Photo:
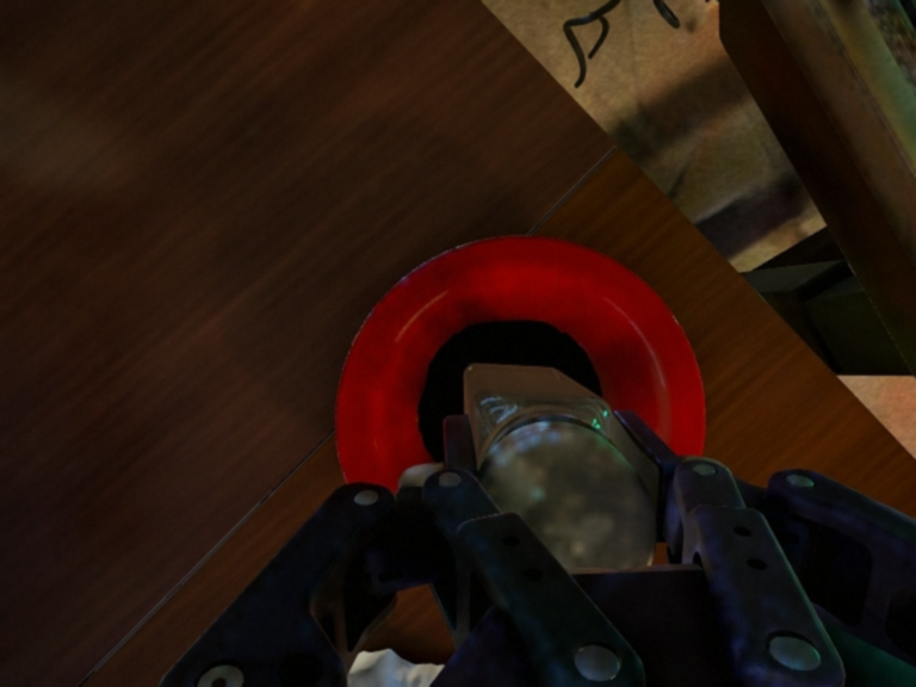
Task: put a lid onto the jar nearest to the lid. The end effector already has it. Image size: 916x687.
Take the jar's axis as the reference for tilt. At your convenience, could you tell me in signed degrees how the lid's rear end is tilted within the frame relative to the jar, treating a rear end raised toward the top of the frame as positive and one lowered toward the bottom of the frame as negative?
+4°
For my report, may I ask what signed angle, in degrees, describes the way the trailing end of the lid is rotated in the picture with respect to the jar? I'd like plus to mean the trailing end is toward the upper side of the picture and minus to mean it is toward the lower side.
+4°
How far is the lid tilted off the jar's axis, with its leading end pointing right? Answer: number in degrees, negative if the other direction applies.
0
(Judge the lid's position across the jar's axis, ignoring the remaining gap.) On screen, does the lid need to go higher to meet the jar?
Yes
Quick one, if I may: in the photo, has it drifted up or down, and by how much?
Down, 4 mm
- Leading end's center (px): [558, 511]
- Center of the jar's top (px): [558, 496]
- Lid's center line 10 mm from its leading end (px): [567, 522]
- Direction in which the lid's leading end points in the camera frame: [-0.03, 0.03, 1.00]
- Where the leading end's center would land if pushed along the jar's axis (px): [557, 509]
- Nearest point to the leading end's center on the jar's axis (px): [560, 498]
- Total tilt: 4°
